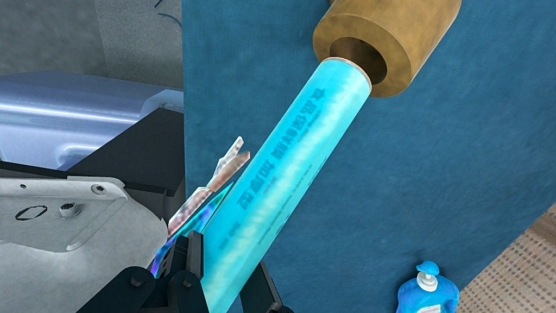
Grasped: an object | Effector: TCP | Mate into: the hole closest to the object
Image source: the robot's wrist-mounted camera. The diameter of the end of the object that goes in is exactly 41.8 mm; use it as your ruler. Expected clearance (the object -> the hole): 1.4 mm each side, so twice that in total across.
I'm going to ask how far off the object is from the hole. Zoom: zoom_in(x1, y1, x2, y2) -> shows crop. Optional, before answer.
zoom_in(210, 0, 480, 270)
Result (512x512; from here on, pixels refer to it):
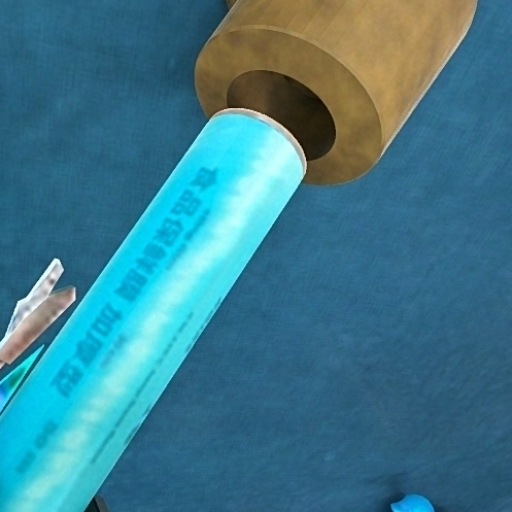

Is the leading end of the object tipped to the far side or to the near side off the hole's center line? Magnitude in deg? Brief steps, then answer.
Leading end at (255, 149)
50 mm back along its center line: (183, 254)
If it were straight, that would be at (180, 254)
The difference has a component of 2.0 px to the near side
At about 0.54 px/mm, that's 2.0 / 0.54 = 3.7 mm
Its rear end leans asin(3.7 / 50) = 4° that way, so its leading end points to the far side
So: Far side, 4°

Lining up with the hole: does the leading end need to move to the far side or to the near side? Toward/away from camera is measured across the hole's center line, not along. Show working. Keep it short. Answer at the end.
Leading end at (255, 149), hole at (277, 120)
Gap along the axis ≈ 12.2 mm
Pushed straight in, it lands at (273, 123)
Its miss has a component of 4.9 px to the far side
Scale that way ≈ 1.65 px/mm
Offset = 4.9 / 1.65 = 3.0 mm
So: Near side

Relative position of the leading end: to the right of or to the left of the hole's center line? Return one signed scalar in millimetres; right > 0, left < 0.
-0.3
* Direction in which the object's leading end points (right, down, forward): [0.57, -0.82, 0.11]
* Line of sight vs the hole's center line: 57°
